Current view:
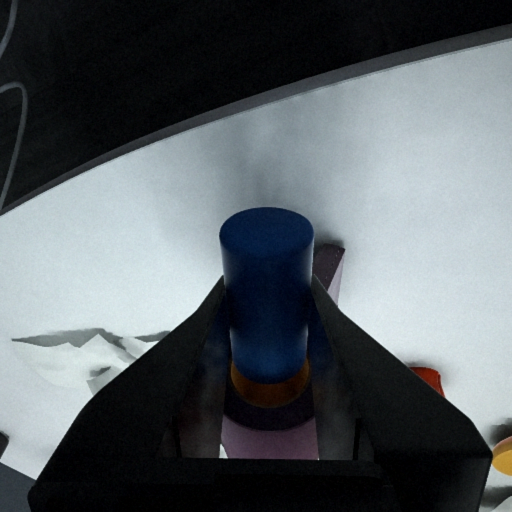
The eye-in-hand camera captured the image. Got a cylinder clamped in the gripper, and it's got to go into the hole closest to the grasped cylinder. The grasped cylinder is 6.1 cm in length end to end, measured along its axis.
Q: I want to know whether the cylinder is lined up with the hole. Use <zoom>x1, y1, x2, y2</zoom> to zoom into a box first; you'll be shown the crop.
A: <zoom>100, 160, 390, 450</zoom>
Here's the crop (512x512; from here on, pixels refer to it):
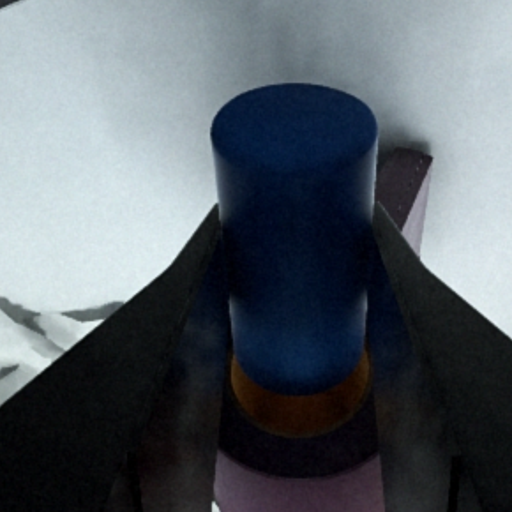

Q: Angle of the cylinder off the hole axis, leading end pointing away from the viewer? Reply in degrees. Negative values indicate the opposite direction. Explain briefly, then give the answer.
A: Leading end at (299, 343)
50 mm back along its center line: (296, 171)
If it were straight, that would be at (291, 187)
The difference has a component of 17.2 px away from the viewer
At about 3.71 px/mm, that's 17.2 / 3.71 = 4.6 mm
Its back end leans asin(4.6 / 50) = 5° that way, so its leading end points toward the viewer
Answer: -5

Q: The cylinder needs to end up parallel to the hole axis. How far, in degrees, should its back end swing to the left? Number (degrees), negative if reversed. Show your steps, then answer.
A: Leading end at (299, 343)
50 mm back along its center line: (296, 171)
If it were straight, that would be at (291, 187)
The difference has a component of 5.0 px to the right
At about 5.43 px/mm, that's 5.0 / 5.43 = 0.9 mm
Its back end leans asin(0.9 / 50) = 1° that way, so its leading end points to the left
Answer: 1

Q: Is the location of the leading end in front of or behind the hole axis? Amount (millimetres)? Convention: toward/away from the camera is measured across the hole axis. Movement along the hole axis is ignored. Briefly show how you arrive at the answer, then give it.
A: Leading end at (299, 343), hole at (300, 366)
Gap along the axis ≈ 1.1 mm
Pushed straight in, it lands at (299, 345)
Its miss has a component of 20.9 px away from the viewer
Scale that way ≈ 3.83 px/mm
Offset = 20.9 / 3.83 = 5.5 mm
Answer: Behind, 5.5 mm
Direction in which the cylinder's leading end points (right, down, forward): [0.03, 0.80, 0.60]
